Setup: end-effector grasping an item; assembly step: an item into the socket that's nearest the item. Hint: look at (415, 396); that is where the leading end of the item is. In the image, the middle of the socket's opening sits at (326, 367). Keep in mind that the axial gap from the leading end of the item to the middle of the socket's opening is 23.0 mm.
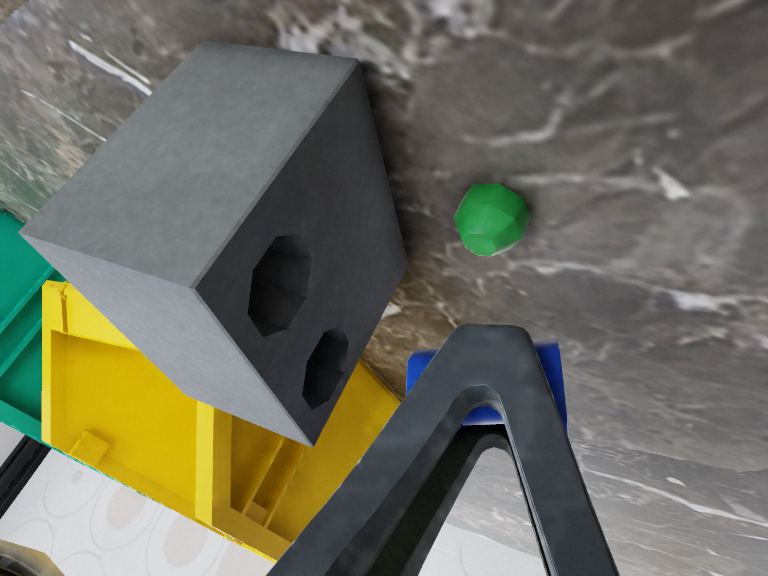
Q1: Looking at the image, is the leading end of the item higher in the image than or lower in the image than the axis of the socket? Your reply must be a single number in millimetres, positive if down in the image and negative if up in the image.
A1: -0.4
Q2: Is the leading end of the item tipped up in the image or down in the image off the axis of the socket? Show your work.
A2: Leading end at (415, 396)
20 mm back along its center line: (519, 390)
If it were straight, that would be at (514, 430)
The difference has a component of 39.7 px up in the image
At about 5.38 px/mm, that's 39.7 / 5.38 = 7.4 mm
Its tail end leans asin(7.4 / 20) = 22° that way, so its leading end points down in the image
Answer: Down
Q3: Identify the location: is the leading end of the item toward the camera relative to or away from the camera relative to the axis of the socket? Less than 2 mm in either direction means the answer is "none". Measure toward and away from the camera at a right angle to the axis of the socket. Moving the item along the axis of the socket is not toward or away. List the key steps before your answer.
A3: Leading end at (415, 396), socket at (326, 367)
Gap along the axis ≈ 23.0 mm
Pushed straight in, it lands at (317, 362)
Its miss has a component of 10.6 px toward the camera
Scale that way ≈ 2.01 px/mm
Offset = 10.6 / 2.01 = 5.3 mm
Answer: Toward
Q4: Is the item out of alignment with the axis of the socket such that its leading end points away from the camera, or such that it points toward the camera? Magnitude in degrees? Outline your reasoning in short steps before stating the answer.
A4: If it were straight, the item would be seen about 74° from end-on
It's seen about 78° from end-on
Its tail end leans 78 - 74 = 4° away from the camera, so its leading end points toward the camera
Answer: 4° toward
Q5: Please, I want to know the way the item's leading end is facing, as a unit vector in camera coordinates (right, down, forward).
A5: [-0.96, 0.10, 0.25]
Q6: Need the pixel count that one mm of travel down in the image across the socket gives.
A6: 4.6
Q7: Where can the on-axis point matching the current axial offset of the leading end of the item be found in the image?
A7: (422, 400)
